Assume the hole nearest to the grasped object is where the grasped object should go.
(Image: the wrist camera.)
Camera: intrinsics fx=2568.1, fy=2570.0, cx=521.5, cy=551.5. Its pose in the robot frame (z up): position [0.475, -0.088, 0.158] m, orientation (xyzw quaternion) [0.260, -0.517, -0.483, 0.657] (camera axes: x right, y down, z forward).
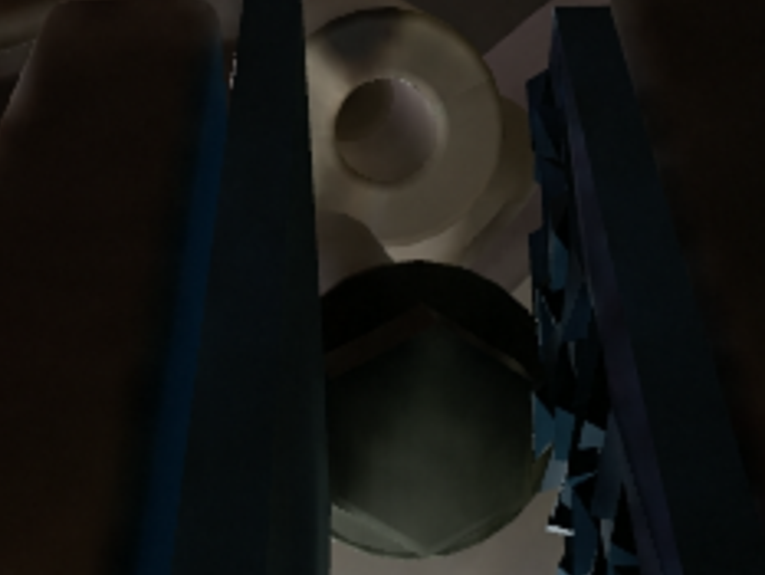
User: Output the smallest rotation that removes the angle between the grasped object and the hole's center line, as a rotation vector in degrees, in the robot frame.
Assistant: [0, 0, 0]

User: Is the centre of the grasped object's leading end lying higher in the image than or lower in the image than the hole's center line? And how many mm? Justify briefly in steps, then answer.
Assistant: Leading end at (326, 265), hole at (386, 130)
Gap along the axis ≈ 27.3 mm
Pushed straight in, it lands at (280, 189)
Its miss has a component of 55.8 px down in the image
Scale that way ≈ 16.02 px/mm
Offset = 55.8 / 16.02 = 3.5 mm
Answer: Lower, 3.5 mm

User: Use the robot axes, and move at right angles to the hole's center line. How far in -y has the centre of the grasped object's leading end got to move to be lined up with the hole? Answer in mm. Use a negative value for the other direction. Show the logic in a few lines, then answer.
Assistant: Move right ≈ 6.7 mm, along [-0.18, -0.88, 0.44]
Move down in the image ≈ -3.5 mm, along [0.09, 0.43, 0.90]
y: 6.7 × -0.88 + -3.5 × 0.43 = -7.4 mm
Answer: 7.4

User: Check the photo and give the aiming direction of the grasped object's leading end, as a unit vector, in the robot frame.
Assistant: [-0.98, 0.20, 0.01]

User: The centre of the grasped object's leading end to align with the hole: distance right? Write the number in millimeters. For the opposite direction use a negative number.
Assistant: 6.7

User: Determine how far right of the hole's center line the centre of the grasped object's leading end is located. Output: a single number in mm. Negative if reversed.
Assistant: -6.7
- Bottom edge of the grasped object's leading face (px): (327, 321)
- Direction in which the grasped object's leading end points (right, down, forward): [-0.17, -0.28, 0.95]
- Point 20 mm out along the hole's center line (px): (432, 176)
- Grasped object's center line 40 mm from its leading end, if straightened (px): (436, 449)
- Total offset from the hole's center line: 7.6 mm
